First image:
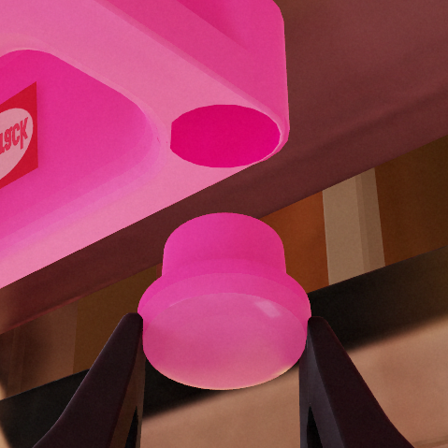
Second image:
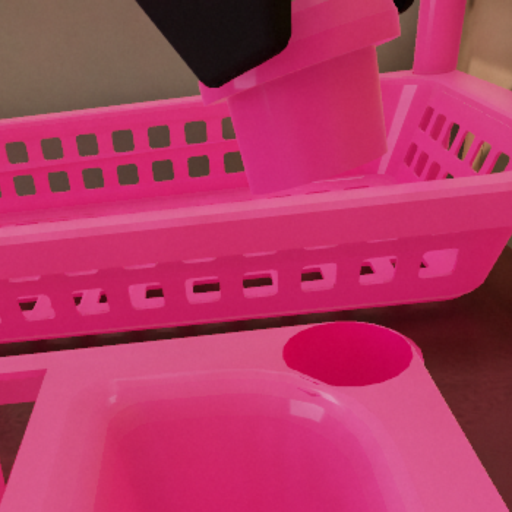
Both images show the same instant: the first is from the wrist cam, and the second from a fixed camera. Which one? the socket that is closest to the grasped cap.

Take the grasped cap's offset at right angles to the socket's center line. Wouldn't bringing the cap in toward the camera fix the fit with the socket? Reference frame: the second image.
Yes
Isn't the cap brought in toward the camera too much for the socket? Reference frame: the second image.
No
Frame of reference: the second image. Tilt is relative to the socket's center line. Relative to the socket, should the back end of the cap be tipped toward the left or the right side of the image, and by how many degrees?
Toward the right side, 13 degrees
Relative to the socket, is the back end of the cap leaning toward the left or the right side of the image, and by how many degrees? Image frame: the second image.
Toward the left side, 13 degrees
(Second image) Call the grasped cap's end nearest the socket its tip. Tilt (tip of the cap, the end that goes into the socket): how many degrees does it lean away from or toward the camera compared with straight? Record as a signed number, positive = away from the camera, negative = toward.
-9°
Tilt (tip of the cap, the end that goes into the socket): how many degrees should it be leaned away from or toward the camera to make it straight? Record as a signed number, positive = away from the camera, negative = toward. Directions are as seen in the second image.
9°
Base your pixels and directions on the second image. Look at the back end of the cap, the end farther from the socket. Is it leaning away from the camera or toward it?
Away
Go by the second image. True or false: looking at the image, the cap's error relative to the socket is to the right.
False
